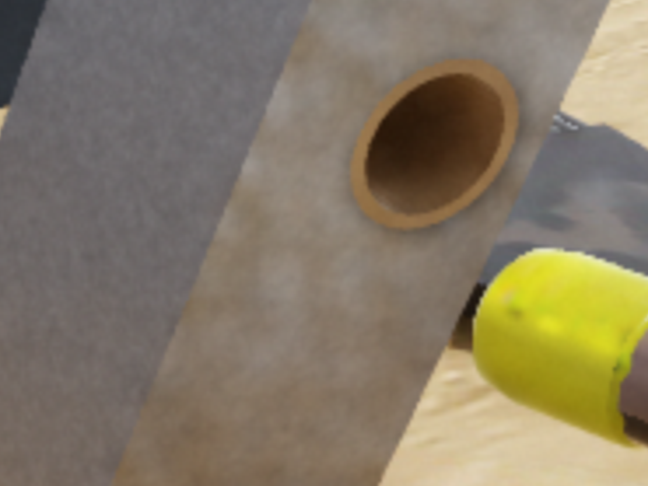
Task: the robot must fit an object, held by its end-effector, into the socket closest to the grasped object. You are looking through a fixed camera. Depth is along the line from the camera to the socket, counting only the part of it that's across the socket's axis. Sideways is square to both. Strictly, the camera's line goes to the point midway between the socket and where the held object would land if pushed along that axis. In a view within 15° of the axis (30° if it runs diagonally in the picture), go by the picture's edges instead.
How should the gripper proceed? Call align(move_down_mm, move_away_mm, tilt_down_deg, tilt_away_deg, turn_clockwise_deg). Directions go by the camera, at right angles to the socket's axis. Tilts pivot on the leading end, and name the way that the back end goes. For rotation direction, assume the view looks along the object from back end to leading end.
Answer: align(-6.6, 4.5, 14, -7, 0)
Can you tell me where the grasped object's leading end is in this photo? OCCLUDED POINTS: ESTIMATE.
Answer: (510, 314)
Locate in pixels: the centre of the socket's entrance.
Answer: (434, 145)
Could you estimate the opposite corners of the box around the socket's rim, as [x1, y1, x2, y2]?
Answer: [365, 73, 503, 215]
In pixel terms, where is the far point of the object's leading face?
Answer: (545, 339)
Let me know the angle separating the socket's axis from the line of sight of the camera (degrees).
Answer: 47.3°
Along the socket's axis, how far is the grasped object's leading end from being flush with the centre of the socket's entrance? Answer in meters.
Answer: 0.0180 m
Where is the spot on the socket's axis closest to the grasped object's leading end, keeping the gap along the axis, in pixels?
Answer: (616, 262)
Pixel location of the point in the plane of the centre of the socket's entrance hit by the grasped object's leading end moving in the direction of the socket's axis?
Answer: (339, 191)
